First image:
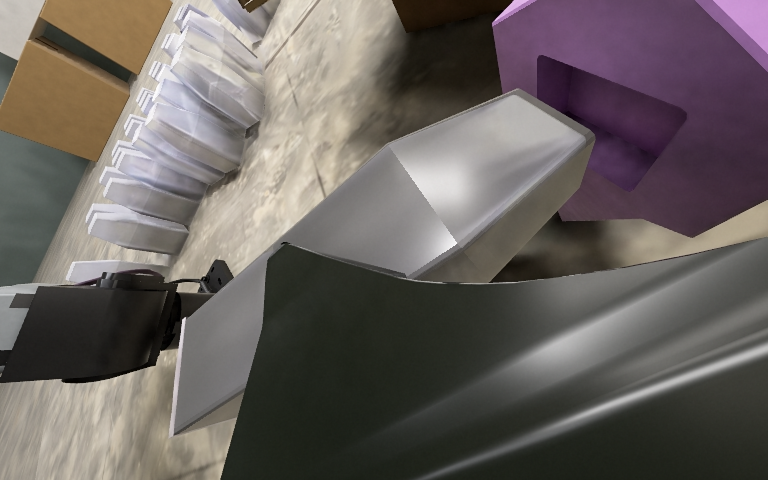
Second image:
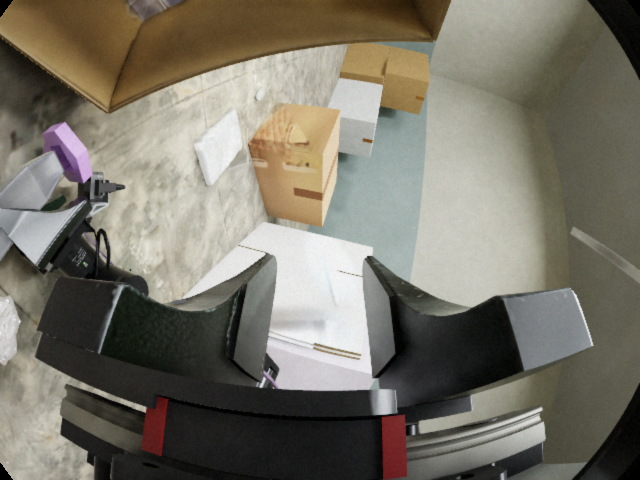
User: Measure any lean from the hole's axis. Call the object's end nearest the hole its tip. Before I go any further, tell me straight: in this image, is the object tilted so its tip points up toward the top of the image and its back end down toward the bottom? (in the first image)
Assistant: No

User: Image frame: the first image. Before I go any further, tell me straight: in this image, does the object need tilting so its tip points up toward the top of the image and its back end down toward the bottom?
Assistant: Yes

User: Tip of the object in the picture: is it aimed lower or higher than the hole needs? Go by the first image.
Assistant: lower

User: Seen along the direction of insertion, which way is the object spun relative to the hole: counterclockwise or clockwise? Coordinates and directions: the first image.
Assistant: It's spun counterclockwise.

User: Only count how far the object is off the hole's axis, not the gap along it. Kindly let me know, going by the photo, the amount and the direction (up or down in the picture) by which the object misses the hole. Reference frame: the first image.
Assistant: Up, 4.5 mm

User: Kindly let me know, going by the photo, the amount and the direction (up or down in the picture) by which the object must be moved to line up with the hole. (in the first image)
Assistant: Down, 4.5 mm

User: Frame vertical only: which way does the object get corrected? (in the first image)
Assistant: Toward the bottom
